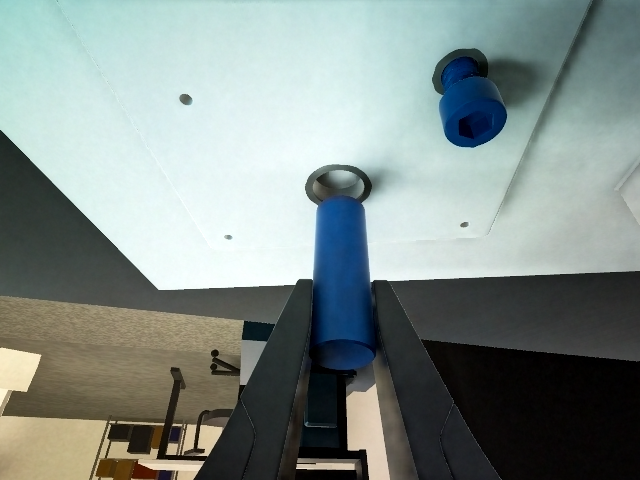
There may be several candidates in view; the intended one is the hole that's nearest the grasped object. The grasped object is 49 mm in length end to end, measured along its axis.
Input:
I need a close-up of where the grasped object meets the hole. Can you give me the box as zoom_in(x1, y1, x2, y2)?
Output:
zoom_in(200, 160, 480, 440)
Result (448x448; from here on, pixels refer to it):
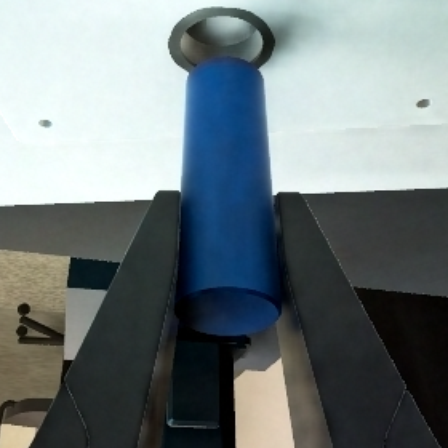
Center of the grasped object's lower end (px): (224, 84)
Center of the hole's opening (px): (221, 46)
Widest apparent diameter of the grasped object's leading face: 79 px
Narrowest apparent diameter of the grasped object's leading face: 56 px
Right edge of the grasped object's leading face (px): (264, 83)
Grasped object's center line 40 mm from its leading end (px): (227, 259)
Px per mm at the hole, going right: 4.8
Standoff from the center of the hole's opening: 7 mm
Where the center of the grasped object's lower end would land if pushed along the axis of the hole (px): (224, 57)
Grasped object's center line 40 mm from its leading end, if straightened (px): (229, 272)

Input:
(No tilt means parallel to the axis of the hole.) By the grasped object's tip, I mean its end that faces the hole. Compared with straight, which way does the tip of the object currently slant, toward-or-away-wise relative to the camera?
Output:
Away from the camera

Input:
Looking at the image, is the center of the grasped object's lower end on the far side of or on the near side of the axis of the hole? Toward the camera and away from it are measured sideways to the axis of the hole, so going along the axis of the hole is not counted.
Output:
Far side

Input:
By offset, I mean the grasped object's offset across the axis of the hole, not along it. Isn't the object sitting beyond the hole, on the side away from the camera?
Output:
Yes
